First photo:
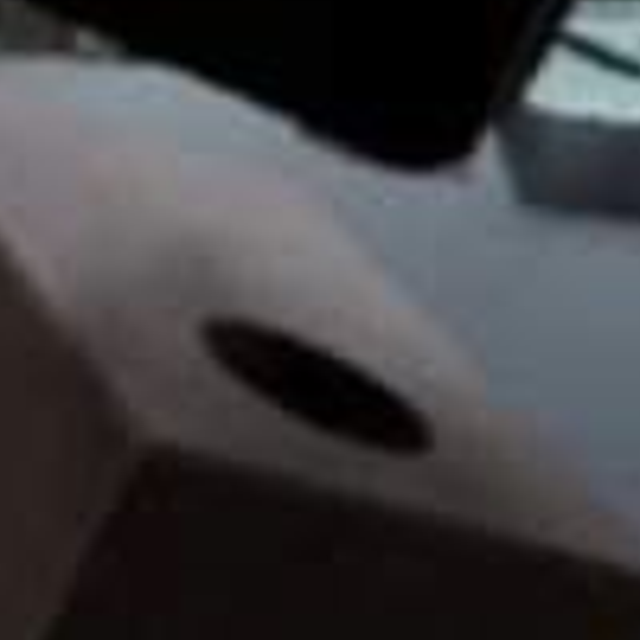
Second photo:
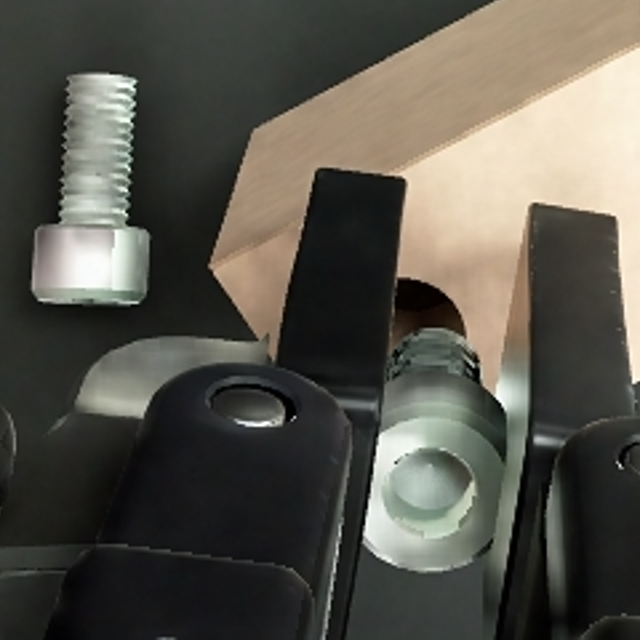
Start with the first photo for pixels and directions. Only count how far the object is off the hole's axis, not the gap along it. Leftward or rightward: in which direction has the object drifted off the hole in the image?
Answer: Leftward
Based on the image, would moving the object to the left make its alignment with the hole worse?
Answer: Yes
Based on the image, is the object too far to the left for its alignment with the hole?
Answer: Yes
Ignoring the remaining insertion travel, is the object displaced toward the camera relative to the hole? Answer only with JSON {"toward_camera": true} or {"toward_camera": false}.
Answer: {"toward_camera": false}
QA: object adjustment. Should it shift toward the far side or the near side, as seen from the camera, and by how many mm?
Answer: Near side, 3.1 mm
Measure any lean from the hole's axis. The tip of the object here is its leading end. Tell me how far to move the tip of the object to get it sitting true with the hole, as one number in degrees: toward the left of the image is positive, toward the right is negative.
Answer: 11°
